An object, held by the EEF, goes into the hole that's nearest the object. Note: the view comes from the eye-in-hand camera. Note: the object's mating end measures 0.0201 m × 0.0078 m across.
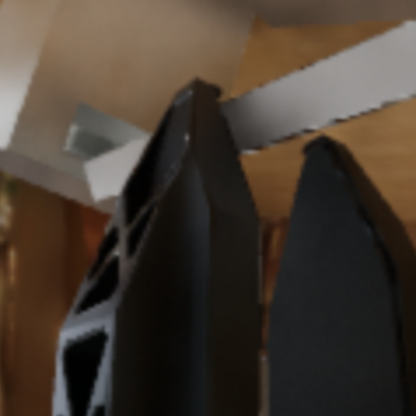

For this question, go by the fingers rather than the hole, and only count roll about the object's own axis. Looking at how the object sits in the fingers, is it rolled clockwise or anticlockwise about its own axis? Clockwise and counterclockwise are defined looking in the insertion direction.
Anticlockwise
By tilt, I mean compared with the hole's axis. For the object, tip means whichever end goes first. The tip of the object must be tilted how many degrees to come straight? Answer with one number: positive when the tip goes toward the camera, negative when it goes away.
+3°
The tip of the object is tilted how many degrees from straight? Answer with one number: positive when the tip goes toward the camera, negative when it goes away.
-3°
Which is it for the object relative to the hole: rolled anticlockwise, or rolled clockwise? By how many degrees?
33 degrees anticlockwise
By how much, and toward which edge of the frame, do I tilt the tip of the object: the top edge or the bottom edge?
11° toward the top edge
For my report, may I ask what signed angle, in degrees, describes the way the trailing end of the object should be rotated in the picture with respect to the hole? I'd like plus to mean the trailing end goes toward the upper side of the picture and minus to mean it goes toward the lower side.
-11°
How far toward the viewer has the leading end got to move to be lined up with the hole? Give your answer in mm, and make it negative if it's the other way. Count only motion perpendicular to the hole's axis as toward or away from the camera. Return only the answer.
2.0
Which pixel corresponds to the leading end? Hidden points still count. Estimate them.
(130, 171)
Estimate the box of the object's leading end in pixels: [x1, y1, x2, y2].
[81, 142, 176, 202]
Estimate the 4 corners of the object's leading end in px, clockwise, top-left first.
(81, 163), (165, 142), (176, 178), (93, 202)
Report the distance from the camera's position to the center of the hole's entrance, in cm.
16.4 cm
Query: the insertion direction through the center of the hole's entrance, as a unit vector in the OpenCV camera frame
[-0.68, 0.08, 0.73]
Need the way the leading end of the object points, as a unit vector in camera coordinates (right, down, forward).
[-0.63, 0.28, 0.72]
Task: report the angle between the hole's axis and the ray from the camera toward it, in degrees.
30
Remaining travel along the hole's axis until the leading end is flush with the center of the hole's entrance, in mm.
1.8 mm
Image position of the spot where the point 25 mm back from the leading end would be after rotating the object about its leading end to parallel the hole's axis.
(203, 174)
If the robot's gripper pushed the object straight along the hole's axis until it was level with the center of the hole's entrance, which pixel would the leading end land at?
(125, 170)
